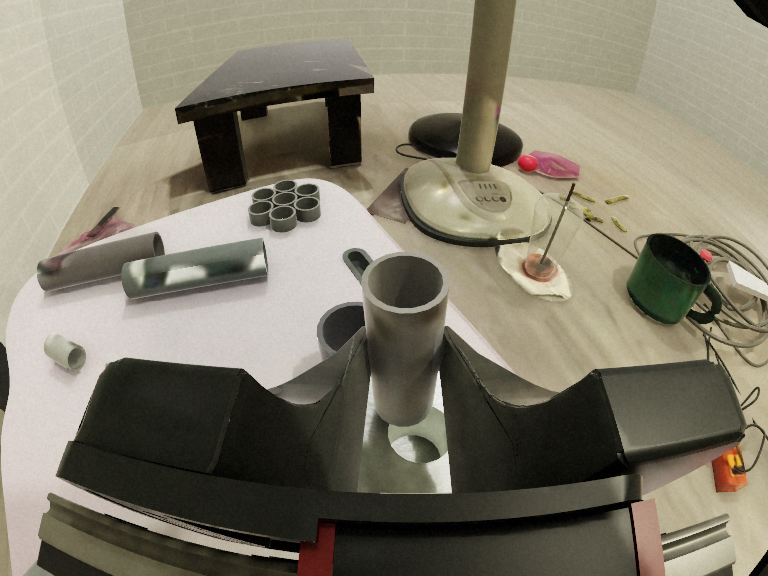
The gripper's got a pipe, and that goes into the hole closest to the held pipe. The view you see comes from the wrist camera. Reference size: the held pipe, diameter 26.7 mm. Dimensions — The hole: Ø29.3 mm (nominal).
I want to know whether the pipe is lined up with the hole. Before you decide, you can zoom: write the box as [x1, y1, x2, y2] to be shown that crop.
[310, 180, 600, 470]
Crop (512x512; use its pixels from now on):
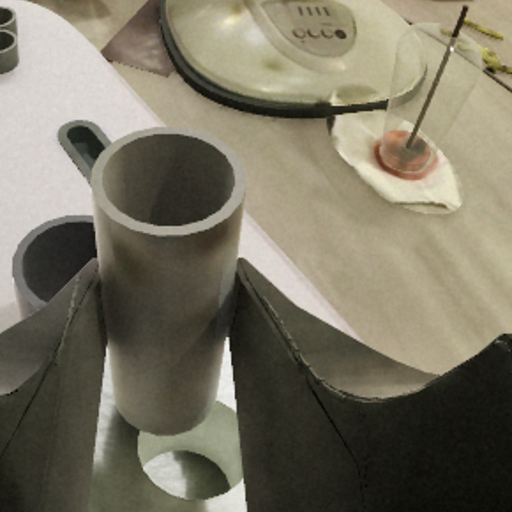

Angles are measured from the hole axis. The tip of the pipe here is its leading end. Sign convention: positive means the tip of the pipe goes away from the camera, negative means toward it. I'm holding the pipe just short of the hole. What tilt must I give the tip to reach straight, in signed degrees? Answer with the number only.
-2

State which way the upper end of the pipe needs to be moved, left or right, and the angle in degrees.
Right, 3 degrees

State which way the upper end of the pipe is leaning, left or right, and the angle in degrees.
Left, 3 degrees

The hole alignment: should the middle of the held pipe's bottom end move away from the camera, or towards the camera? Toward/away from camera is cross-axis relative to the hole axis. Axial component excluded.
towards

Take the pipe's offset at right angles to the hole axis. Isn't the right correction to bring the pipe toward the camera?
Yes

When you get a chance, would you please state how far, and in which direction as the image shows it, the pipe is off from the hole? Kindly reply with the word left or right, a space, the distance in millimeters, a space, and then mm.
left 10.6 mm

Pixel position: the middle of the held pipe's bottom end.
x=165, y=388

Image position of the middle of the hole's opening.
x=195, y=446

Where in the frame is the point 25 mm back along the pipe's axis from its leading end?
x=166, y=337

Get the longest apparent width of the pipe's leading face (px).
104

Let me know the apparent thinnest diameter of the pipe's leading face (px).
90

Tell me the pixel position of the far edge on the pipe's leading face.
x=174, y=345

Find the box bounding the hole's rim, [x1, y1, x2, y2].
[137, 395, 253, 499]

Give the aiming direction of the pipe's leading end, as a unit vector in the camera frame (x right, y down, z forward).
[0.03, 0.70, 0.71]

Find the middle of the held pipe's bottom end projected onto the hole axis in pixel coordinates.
x=197, y=439

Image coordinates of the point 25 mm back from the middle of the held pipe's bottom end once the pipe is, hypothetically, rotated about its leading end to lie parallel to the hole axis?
x=173, y=336

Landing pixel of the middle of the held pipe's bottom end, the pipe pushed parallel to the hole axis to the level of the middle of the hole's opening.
x=164, y=396
